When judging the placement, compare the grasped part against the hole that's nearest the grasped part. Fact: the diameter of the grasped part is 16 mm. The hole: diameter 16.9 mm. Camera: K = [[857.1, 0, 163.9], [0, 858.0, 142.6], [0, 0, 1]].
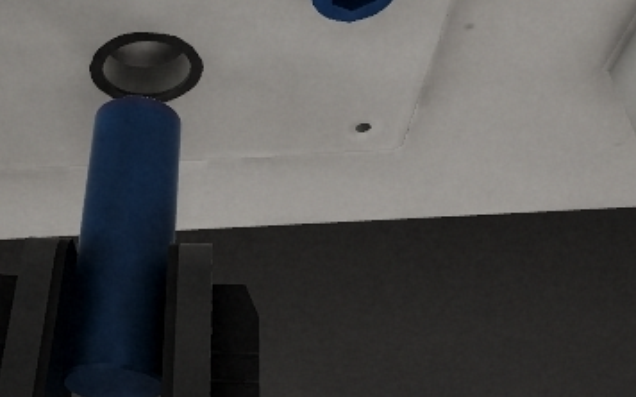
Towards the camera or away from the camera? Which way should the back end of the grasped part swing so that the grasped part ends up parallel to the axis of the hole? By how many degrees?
Away, 1.0°

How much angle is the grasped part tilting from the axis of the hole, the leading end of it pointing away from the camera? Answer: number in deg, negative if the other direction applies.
1.0

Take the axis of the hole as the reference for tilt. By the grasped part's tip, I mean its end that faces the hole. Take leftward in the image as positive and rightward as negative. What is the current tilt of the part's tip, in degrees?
-5.4°

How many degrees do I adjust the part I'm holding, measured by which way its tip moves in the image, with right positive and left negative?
-5.4°

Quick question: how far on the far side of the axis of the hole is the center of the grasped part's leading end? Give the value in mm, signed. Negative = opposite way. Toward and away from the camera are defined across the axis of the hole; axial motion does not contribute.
-2

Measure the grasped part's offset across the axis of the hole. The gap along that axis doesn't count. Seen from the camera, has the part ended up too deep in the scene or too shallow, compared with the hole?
Too shallow

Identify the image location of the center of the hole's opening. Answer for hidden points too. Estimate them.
[146, 70]

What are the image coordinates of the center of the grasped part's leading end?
[138, 121]

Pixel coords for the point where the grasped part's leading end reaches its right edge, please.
[181, 123]

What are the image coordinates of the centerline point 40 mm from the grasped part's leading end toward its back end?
[119, 325]

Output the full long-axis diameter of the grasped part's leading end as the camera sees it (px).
87 px

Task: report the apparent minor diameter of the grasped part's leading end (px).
52 px

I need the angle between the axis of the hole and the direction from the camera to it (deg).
50.7°

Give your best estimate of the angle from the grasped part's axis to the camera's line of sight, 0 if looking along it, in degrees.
53.3°

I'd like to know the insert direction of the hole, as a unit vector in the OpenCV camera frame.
[-0.04, -0.82, 0.57]

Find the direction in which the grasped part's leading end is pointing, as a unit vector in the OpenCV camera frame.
[0.06, -0.81, 0.58]

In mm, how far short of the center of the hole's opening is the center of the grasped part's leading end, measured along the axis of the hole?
13 mm
